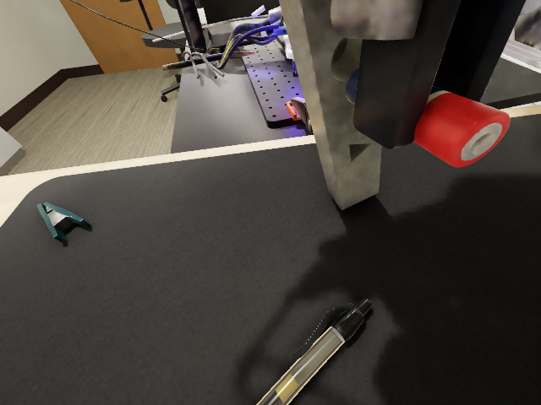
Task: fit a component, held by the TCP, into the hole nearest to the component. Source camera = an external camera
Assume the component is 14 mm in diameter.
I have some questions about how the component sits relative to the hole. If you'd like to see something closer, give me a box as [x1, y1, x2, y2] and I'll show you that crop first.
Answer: [240, 0, 430, 190]
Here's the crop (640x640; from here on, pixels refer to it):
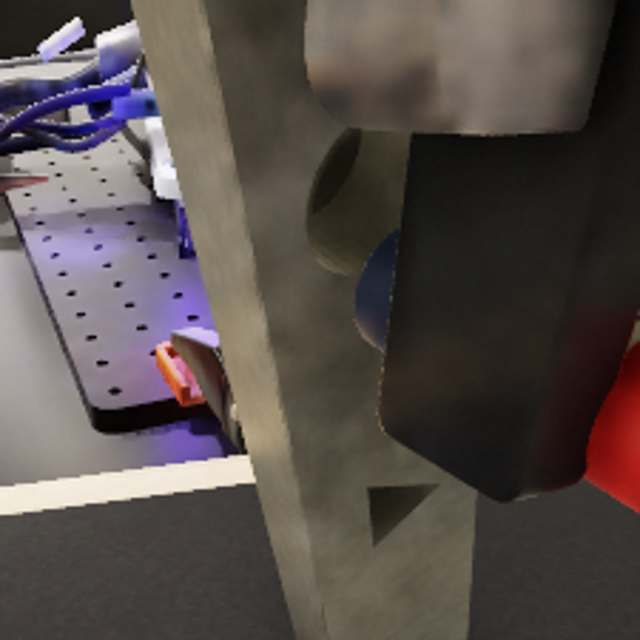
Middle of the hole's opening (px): (375, 194)
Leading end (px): (405, 283)
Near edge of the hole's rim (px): (323, 158)
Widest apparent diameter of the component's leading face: 145 px
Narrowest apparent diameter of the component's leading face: 94 px
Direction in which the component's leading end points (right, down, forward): [-0.28, -0.66, 0.70]
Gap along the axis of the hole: 12.6 mm
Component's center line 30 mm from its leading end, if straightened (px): (586, 412)
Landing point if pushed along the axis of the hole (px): (350, 244)
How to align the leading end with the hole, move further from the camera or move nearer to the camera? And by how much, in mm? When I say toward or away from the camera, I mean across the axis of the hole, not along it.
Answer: Nearer, 1.0 mm
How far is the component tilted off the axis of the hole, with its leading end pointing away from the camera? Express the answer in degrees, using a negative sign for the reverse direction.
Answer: 3.6
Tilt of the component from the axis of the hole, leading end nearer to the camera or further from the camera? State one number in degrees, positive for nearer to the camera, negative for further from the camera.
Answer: -3.6
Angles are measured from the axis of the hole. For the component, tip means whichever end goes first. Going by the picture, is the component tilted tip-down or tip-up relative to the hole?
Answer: tip-down
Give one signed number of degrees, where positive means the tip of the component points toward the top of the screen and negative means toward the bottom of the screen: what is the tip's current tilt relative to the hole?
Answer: -5.0
